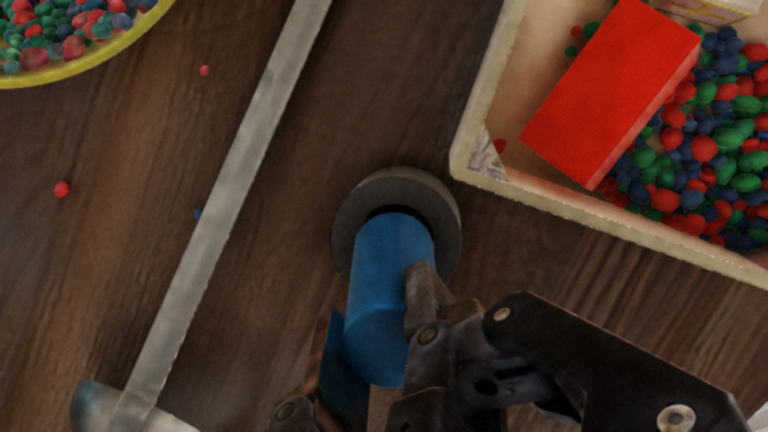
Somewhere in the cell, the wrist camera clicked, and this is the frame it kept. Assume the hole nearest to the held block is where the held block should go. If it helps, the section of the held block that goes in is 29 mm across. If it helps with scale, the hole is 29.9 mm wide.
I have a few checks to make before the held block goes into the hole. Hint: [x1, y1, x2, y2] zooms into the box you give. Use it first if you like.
[290, 190, 500, 400]
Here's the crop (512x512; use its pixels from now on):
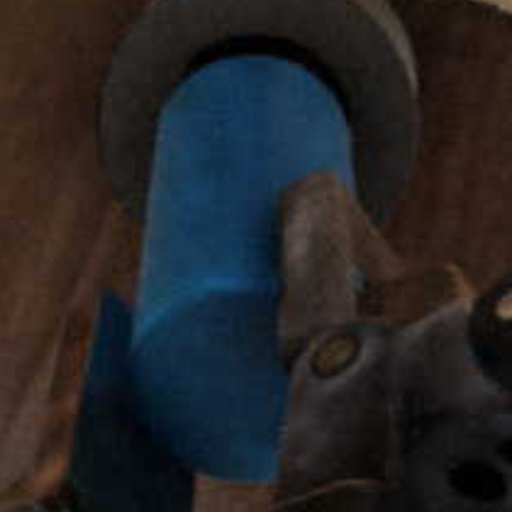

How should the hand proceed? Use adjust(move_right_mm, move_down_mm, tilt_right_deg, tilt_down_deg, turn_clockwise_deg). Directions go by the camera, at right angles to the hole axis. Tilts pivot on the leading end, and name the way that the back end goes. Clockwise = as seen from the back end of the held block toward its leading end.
adjust(0.0, -0.3, -5, -15, 0)
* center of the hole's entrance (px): [255, 129]
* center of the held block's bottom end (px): [253, 138]
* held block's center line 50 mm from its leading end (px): [251, 339]
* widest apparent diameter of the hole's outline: 194 px
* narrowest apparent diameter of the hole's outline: 186 px
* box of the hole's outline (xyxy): [160, 34, 352, 221]
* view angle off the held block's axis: 29°
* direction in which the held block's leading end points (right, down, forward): [0.02, -0.45, 0.89]
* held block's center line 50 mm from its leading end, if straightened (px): [216, 242]
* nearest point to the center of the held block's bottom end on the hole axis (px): [253, 136]
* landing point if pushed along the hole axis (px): [255, 130]
